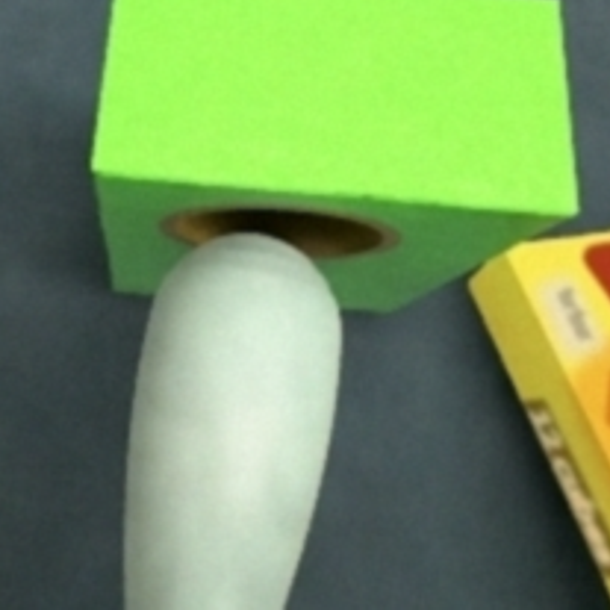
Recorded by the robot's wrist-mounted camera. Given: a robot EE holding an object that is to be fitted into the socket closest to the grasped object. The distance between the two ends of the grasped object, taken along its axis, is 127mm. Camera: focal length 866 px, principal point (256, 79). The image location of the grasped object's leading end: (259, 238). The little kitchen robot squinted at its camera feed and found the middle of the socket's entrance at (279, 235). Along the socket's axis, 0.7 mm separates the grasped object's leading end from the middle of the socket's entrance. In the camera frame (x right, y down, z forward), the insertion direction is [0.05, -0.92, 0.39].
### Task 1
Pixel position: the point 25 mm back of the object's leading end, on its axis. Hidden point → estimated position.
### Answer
(236, 384)
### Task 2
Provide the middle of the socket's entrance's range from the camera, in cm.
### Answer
15.4 cm
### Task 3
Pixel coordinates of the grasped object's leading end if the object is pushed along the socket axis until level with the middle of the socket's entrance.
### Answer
(259, 234)
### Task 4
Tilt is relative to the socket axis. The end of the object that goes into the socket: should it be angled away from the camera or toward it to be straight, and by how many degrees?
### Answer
Toward the camera, 8°
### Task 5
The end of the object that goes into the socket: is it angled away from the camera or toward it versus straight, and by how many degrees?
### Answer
Away from the camera, 8°
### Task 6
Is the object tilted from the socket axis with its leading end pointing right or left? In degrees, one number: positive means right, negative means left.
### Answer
5
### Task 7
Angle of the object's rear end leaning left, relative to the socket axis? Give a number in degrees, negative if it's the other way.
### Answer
5
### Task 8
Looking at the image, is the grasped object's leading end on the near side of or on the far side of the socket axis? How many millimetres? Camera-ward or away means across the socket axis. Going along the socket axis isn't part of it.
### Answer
Can't tell exactly from this view: somewhere between 3.0 mm to the near side and 7.0 mm to the far side. I'd look again from closer, or from another side.
